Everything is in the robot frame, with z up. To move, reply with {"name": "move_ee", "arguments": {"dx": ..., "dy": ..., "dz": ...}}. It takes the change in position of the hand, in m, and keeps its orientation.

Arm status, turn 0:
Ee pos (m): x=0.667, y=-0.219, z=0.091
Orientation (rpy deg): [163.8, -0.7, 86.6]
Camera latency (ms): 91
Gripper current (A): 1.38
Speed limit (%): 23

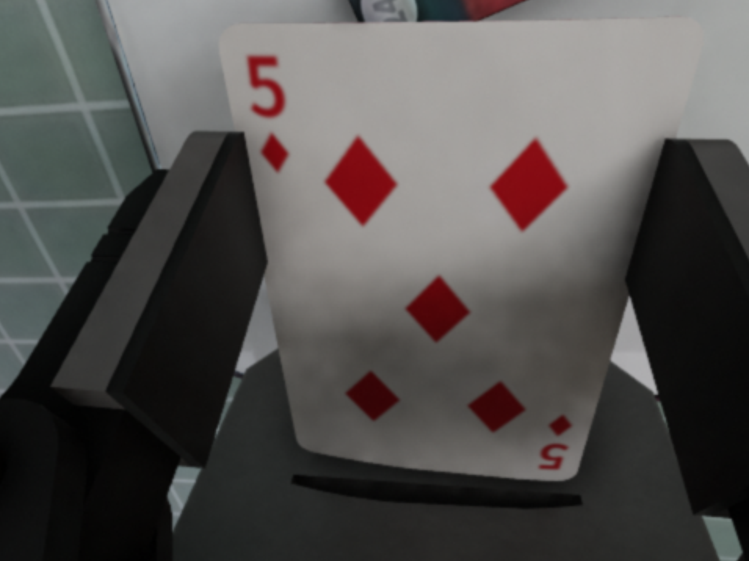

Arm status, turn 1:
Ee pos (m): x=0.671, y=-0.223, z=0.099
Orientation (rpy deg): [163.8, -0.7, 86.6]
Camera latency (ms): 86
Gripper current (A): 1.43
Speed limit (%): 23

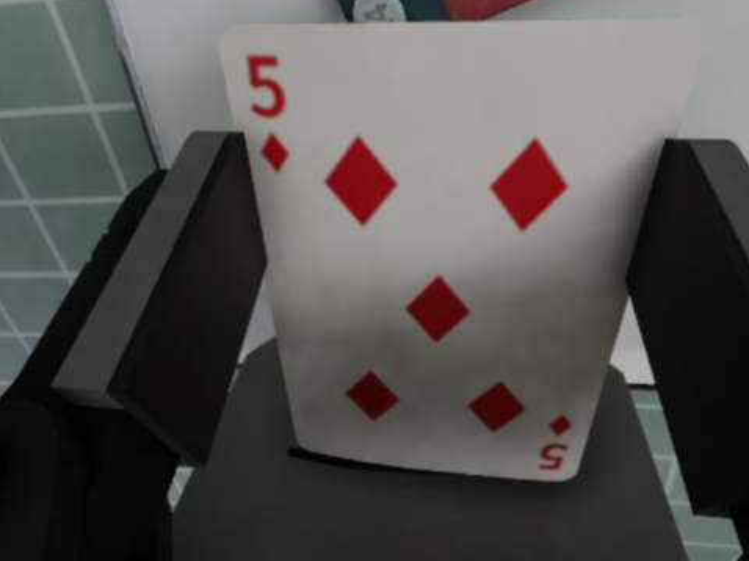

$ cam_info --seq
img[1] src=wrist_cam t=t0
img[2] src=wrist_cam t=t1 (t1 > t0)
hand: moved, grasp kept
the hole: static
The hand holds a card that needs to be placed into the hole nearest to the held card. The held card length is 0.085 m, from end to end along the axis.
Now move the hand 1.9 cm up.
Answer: {"name": "move_ee", "arguments": {"dx": 0.000, "dy": 0.000, "dz": 0.019}}

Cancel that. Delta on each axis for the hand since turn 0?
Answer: x=0.004, y=-0.004, z=0.008
